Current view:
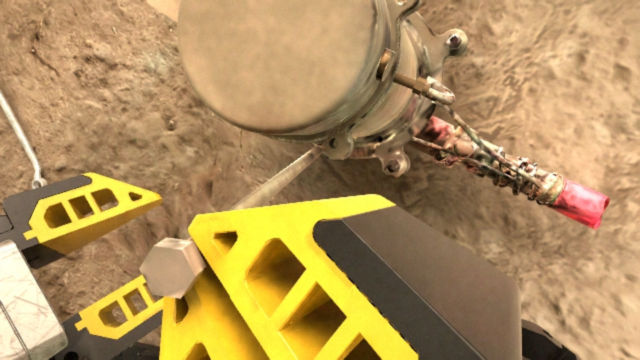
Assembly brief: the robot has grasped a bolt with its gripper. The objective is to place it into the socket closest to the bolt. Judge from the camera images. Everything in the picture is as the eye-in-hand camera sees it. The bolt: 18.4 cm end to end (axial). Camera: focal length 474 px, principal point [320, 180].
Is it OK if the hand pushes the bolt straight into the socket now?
No. Tilt the bolt's rear end 7° to the left and 5° toward the top of the picture, pivoting on its leading end. Shift the bolt 7 mm to the right and 3 mm toward the top of the picture. Then push it straight in.
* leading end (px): [320, 148]
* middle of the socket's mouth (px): [334, 143]
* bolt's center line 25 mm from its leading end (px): [313, 154]
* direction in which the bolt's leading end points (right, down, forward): [0.15, -0.19, 0.97]
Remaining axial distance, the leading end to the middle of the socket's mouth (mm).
Hard to tell from nearly end-on: about 0 to 7 mm. A look from the side would settle it.
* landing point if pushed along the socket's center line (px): [322, 148]
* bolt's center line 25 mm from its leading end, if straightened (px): [307, 150]
